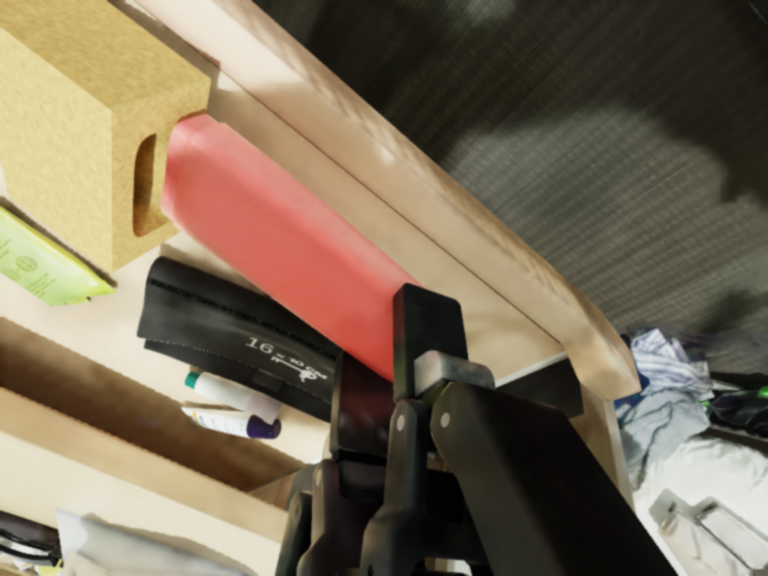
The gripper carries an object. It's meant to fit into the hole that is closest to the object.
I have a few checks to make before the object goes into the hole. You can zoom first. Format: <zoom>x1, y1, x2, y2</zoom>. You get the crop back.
<zoom>20, 0, 490, 470</zoom>
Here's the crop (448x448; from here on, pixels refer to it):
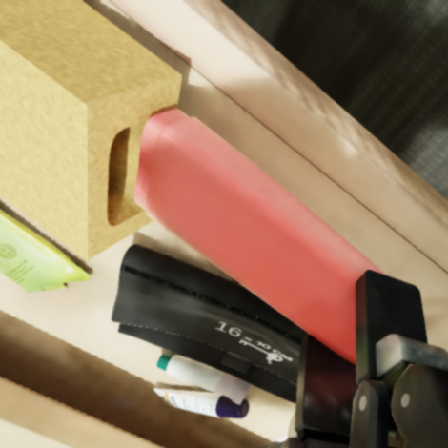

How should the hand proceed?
Move the object 10.3 mm down in the image. Then push it straight in.

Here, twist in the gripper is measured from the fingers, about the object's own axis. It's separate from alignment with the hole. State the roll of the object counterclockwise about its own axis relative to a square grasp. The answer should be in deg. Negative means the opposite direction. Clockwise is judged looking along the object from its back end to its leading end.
1

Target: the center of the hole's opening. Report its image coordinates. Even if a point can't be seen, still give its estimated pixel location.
[132, 176]

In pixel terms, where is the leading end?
[156, 158]

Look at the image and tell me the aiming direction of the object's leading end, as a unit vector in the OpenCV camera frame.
[-0.79, -0.61, 0.01]

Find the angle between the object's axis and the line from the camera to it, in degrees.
61

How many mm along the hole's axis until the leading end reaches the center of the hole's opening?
2.1 mm

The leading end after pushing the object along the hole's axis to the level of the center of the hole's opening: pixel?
[151, 155]

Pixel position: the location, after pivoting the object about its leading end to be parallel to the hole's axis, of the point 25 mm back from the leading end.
[209, 199]

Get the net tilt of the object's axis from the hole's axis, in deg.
1
